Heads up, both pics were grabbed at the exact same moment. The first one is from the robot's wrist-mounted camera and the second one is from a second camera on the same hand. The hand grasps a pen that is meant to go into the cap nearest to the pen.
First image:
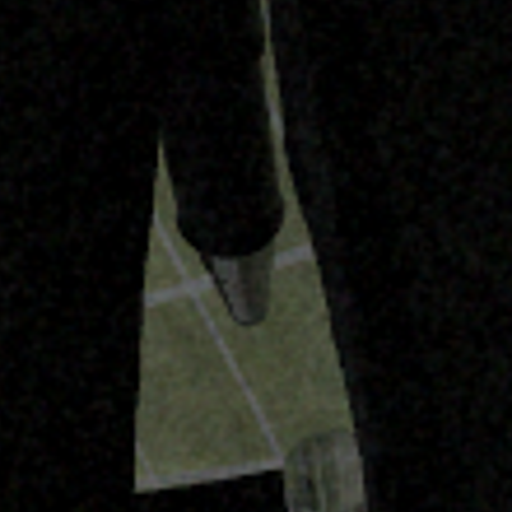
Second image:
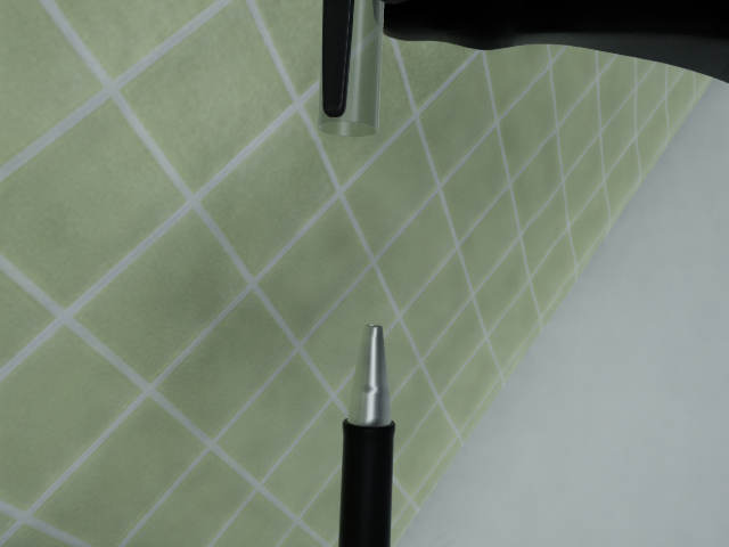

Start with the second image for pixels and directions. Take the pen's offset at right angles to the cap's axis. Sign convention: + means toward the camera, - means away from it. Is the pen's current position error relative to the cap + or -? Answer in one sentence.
The error is -.
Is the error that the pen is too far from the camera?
Yes
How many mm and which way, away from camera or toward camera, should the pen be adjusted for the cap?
1.1 mm toward the camera.
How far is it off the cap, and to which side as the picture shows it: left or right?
5.4 mm to the right
